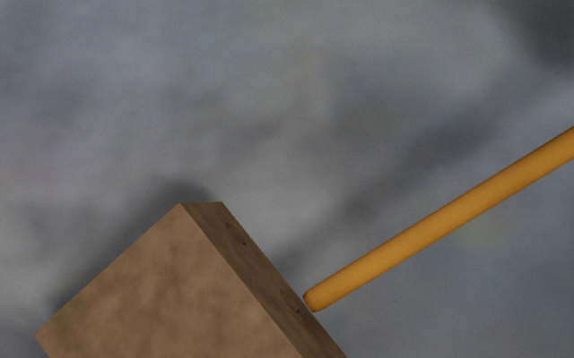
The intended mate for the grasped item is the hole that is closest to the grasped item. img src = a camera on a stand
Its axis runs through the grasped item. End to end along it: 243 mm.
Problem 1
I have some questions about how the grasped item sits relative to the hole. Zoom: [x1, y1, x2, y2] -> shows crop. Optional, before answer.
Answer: [240, 208, 390, 358]
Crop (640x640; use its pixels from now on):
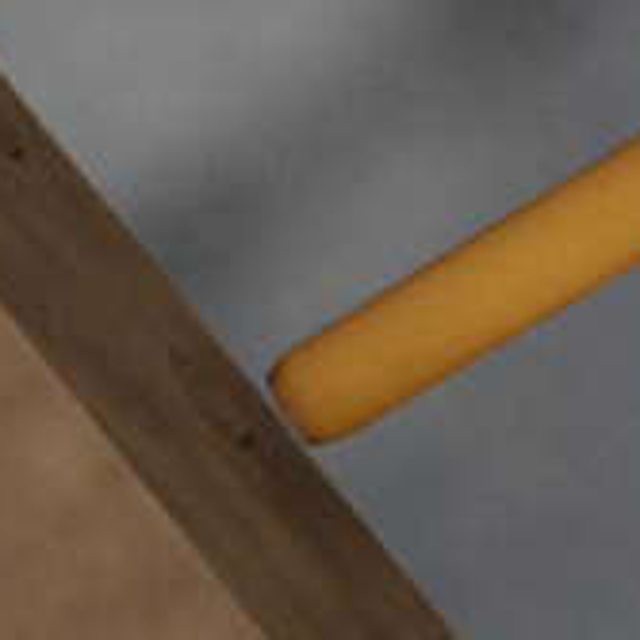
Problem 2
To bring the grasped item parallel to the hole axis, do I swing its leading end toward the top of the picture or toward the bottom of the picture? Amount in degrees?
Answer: Down, 9°
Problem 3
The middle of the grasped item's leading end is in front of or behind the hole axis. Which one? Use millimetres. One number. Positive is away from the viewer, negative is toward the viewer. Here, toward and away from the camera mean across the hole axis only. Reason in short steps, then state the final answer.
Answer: Leading end at (289, 411), hole at (211, 399)
Gap along the axis ≈ 3.2 mm
Pushed straight in, it lands at (250, 443)
Its miss has a component of 1.6 px away from the viewer
Scale that way ≈ 4.39 px/mm
Offset = 1.6 / 4.39 = 0.4 mm
So: 0.4
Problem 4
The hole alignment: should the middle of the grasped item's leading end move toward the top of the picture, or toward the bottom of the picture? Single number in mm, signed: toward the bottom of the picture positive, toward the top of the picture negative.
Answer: -3.6
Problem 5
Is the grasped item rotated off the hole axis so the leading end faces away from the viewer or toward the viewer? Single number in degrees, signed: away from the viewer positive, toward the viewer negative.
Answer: -5
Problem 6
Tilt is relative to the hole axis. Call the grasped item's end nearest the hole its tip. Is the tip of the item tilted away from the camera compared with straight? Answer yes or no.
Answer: no
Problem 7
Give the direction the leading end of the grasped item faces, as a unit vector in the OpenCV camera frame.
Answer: [-0.84, 0.53, 0.12]
